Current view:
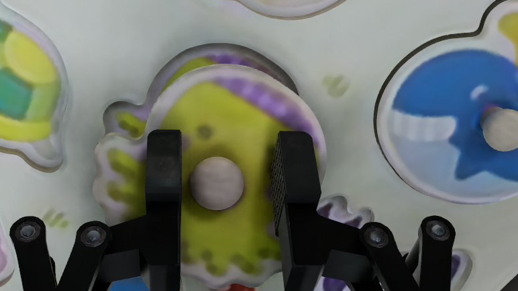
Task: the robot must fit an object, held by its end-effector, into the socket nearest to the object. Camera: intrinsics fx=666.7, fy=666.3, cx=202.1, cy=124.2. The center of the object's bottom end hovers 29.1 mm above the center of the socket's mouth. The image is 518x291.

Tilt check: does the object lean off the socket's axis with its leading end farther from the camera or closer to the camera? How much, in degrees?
farther, 14°

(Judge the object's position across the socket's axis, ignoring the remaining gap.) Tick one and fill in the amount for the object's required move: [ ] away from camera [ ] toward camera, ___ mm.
Away from camera, 3 mm
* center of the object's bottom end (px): [212, 181]
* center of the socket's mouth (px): [206, 142]
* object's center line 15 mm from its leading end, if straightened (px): [219, 213]
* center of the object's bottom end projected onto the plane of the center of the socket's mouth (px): [201, 132]
